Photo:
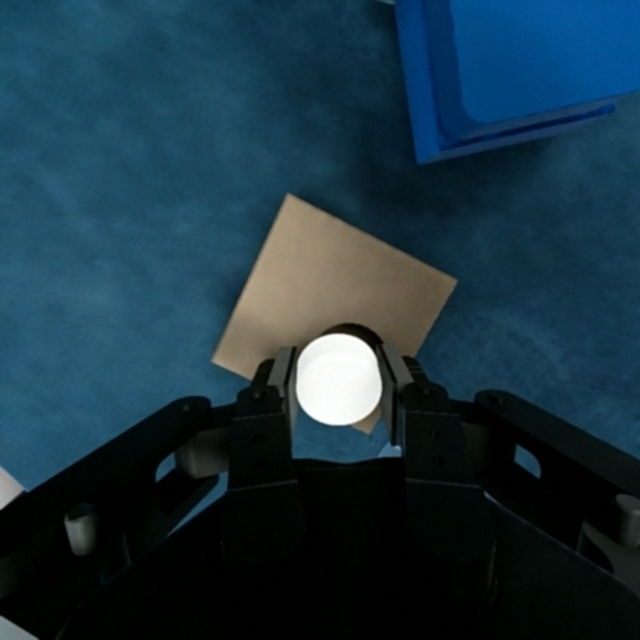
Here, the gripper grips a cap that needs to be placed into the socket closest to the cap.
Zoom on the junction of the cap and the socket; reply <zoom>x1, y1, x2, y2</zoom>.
<zoom>250, 290, 430, 470</zoom>
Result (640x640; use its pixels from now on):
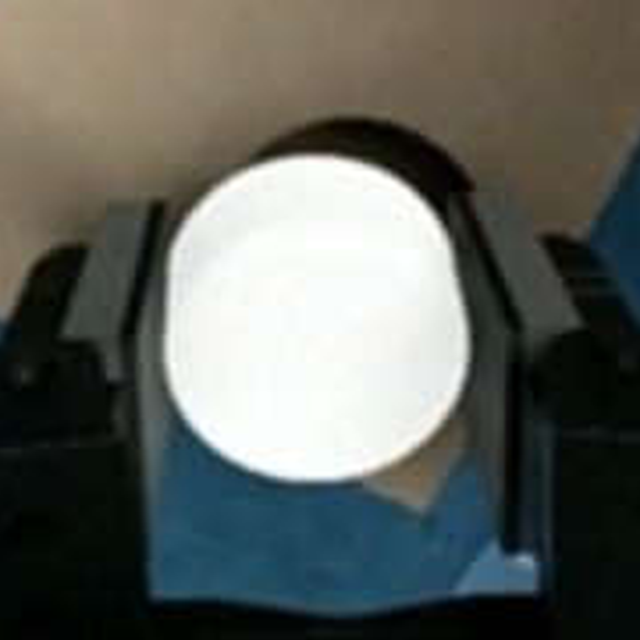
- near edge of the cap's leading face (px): (289, 157)
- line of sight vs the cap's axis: 30°
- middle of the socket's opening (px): (348, 255)
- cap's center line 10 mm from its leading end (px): (315, 335)
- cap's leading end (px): (310, 286)
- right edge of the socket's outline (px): (490, 234)
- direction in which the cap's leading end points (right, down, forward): [0.00, -0.39, 0.92]
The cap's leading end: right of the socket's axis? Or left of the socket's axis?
left
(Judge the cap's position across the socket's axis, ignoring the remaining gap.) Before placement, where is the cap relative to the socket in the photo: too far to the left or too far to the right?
It's too far to the left.
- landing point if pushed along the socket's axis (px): (307, 259)
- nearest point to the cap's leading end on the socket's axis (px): (354, 283)
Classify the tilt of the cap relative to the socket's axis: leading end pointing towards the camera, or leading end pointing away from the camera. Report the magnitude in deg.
10° towards
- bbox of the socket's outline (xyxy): [206, 117, 491, 387]
